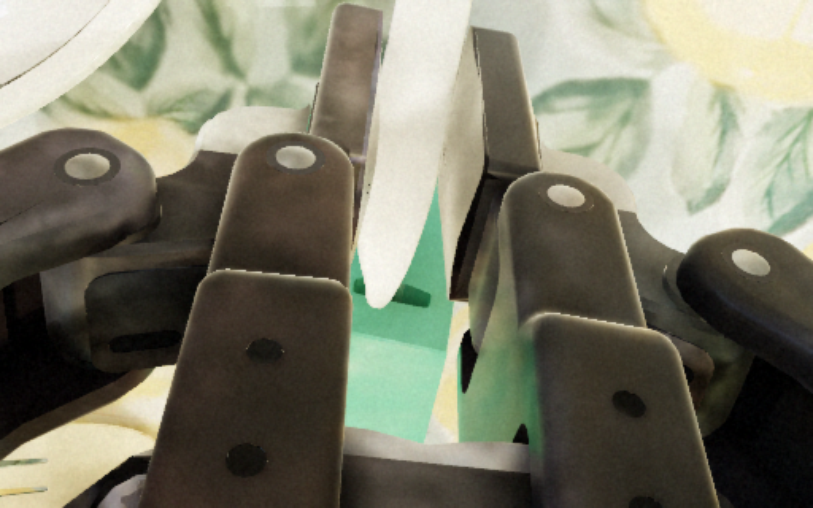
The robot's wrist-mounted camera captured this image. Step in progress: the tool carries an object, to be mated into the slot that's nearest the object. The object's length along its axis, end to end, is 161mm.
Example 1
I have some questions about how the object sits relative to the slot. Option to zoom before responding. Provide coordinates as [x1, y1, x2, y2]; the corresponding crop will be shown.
[210, 10, 580, 380]
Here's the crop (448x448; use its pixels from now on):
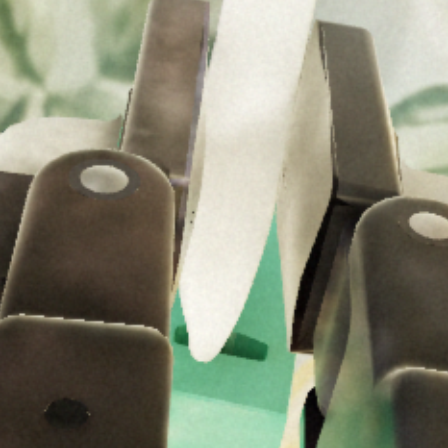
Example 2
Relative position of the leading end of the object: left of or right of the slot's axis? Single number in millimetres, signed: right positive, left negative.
-2.2
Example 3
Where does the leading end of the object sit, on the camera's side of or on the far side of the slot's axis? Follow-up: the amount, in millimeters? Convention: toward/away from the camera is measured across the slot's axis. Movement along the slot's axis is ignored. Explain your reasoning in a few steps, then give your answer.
Leading end at (203,356), slot at (221,340)
Gap along the axis ≈ 3.1 mm
Pushed straight in, it lands at (200,372)
Its miss has a component of 34.4 px towards the camera
Scale that way ≈ 4.53 px/mm
Offset = 34.4 / 4.53 = 7.6 mm
Answer: Camera's side, 7.6 mm
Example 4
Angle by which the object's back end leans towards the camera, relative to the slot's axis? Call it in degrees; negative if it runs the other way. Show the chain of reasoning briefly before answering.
If it were straight, the object would be seen about 48° from end-on
It's seen about 55° from end-on
Its back end leans 55 - 48 = 7° away from the camera, so its leading end points towards the camera
Answer: -7
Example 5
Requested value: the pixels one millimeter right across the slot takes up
6.6
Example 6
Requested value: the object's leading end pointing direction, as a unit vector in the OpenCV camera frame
[-0.15, 0.84, 0.53]
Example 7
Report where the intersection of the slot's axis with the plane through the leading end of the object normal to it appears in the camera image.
(224,325)
